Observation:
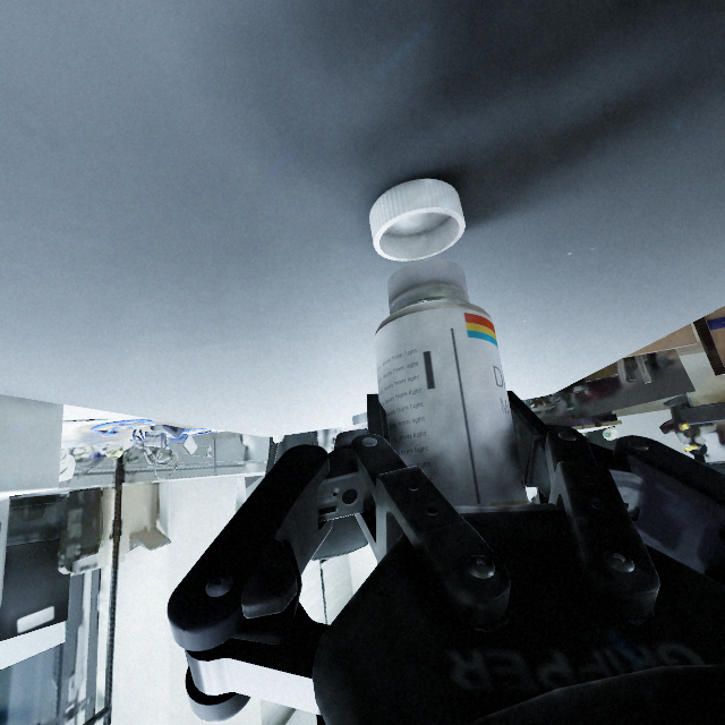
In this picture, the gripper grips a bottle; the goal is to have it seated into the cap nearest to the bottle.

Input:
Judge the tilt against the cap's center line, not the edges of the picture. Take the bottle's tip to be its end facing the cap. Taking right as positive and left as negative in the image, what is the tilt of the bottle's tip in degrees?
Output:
3°
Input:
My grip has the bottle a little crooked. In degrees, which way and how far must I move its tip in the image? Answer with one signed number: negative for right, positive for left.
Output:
3°
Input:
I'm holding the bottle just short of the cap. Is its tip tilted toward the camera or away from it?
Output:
Away from the camera.
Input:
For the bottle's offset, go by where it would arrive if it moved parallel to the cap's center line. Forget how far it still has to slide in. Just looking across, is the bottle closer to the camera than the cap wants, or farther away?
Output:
farther away
